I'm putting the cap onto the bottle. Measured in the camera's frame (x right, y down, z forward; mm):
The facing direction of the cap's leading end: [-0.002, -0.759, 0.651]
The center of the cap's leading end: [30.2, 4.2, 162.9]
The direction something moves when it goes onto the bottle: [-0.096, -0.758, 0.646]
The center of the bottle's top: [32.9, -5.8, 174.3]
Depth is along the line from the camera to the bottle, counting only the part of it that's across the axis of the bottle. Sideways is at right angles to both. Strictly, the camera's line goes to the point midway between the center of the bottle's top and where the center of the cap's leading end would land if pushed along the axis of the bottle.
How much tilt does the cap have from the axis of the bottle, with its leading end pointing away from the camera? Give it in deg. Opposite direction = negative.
1.9
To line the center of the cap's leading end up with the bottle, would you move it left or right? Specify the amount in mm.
Right, 3 mm
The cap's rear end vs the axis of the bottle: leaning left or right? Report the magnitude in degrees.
Left, 5.1°
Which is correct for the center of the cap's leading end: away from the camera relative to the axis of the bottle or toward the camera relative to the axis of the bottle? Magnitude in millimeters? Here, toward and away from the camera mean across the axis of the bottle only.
Toward, 3 mm
